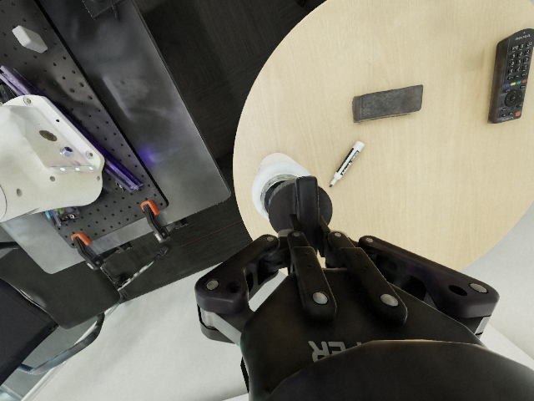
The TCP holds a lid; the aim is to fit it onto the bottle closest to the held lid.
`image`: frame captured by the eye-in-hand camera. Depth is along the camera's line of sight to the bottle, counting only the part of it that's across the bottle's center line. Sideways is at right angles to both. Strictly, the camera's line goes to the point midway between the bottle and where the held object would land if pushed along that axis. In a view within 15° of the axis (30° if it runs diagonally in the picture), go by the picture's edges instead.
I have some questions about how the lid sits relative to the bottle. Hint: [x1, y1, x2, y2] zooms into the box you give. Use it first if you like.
[240, 130, 360, 250]
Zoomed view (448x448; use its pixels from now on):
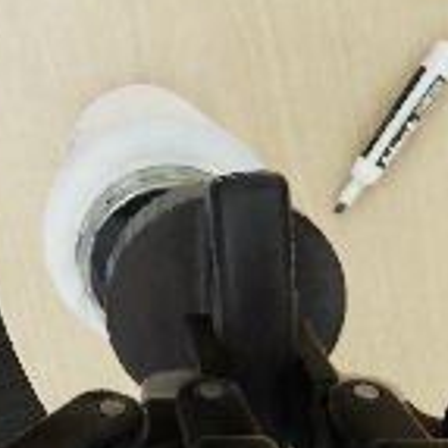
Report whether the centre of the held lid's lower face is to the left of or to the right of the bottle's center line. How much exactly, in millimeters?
11 mm right
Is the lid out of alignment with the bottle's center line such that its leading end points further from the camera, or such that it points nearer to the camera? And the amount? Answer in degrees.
1° nearer
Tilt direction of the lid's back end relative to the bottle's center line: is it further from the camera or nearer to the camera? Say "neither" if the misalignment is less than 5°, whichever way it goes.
neither
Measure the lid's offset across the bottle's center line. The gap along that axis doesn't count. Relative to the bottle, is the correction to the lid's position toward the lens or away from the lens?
Toward the lens
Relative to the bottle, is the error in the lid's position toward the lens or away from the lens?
Away from the lens
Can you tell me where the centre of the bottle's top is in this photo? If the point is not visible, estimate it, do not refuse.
[171, 269]
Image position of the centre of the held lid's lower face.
[214, 284]
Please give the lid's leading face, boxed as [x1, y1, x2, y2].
[104, 177, 324, 381]
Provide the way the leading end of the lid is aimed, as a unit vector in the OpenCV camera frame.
[0.01, -0.32, 0.95]
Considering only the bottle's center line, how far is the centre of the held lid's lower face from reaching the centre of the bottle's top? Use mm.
Can't tell exactly at this size: roughly 10 to 33 mm. A closer look would help.
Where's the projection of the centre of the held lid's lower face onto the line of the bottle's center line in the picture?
[174, 282]
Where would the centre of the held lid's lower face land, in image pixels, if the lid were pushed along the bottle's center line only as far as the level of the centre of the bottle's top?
[208, 271]
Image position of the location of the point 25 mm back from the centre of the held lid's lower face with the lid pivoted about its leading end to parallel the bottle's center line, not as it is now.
[228, 316]
